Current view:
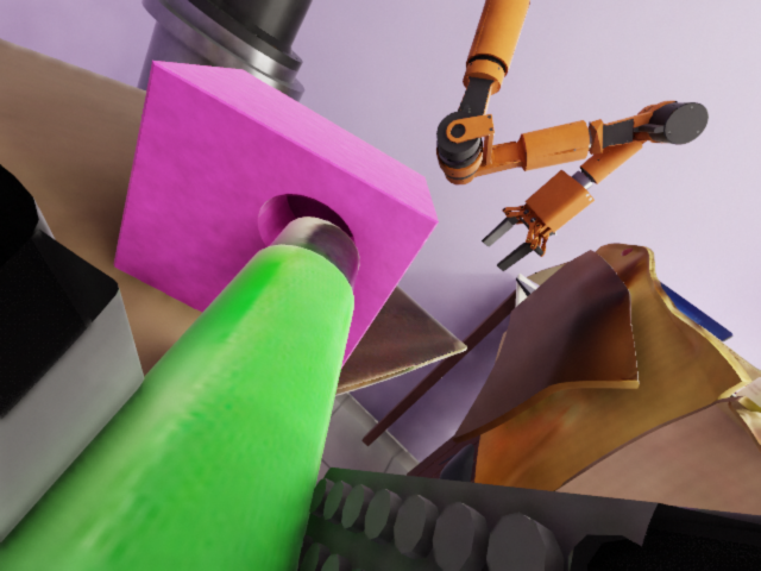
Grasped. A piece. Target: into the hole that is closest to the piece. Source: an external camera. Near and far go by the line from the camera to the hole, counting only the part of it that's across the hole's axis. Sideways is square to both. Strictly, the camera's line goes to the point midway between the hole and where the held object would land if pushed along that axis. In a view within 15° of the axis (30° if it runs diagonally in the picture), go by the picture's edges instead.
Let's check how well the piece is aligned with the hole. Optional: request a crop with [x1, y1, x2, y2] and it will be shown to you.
[100, 121, 550, 571]
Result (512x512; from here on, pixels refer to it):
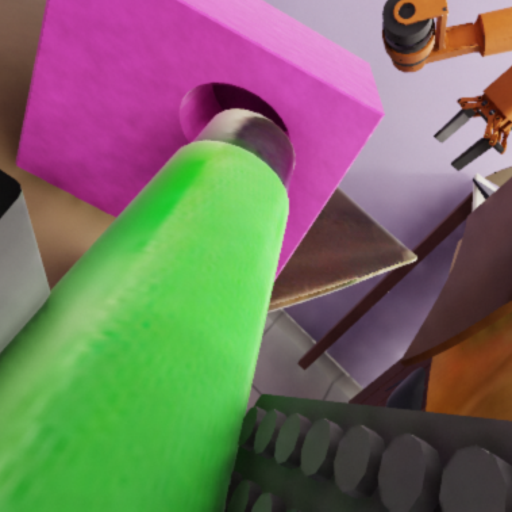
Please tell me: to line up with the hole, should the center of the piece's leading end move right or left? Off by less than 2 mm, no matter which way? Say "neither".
left
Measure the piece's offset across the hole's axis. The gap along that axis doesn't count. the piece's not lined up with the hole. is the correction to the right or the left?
to the left
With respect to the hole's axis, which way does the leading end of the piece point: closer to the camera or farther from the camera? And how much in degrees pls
farther, 1°
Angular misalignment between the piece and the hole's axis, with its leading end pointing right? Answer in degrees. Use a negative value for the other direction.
1
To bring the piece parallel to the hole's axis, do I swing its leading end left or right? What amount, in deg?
left, 1°
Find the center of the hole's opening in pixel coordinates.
(236,133)
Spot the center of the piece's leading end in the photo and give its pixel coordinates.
(254,141)
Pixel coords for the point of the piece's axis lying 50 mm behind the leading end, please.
(162,325)
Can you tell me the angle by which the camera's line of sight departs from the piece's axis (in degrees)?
25°
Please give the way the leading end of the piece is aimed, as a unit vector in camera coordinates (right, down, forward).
[0.05, -0.47, 0.88]
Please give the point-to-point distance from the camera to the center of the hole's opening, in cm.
8.7 cm
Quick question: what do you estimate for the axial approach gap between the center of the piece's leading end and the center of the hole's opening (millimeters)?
0.7 mm
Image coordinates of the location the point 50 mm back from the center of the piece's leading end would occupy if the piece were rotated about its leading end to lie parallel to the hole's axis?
(168,333)
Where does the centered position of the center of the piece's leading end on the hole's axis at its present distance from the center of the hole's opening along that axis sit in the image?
(235,134)
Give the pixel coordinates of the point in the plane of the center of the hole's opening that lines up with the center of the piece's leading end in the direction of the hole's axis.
(255,140)
